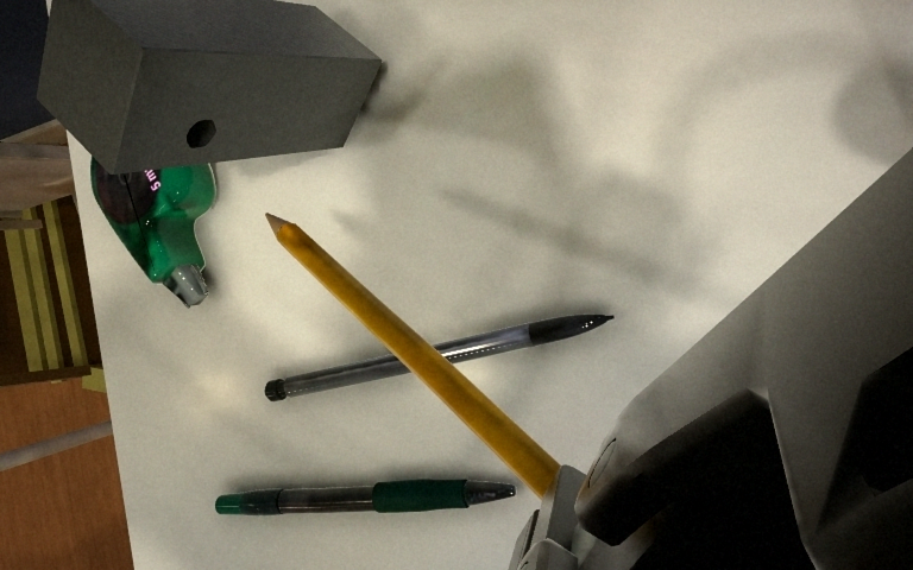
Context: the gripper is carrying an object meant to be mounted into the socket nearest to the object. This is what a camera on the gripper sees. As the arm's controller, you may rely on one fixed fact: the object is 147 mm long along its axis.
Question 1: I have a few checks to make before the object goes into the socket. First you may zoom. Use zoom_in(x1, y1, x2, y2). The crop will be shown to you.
zoom_in(110, 70, 380, 340)
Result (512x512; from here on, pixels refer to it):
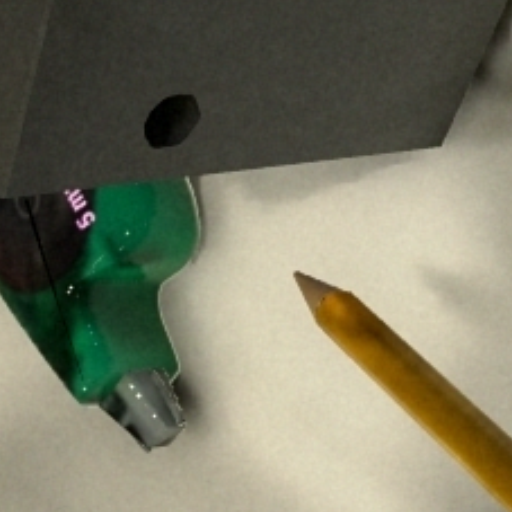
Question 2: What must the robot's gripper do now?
Tilt the object's tail end 23° away from the camera, pivoting on its leading end. Shift the object 4.0 mm up in the image and 10.6 mm toward the camera. Then guide it straight in.
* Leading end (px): (295, 273)
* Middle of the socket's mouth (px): (172, 121)
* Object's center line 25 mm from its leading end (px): (371, 344)
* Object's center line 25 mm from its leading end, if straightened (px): (401, 374)
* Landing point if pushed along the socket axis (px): (186, 169)
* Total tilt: 23°
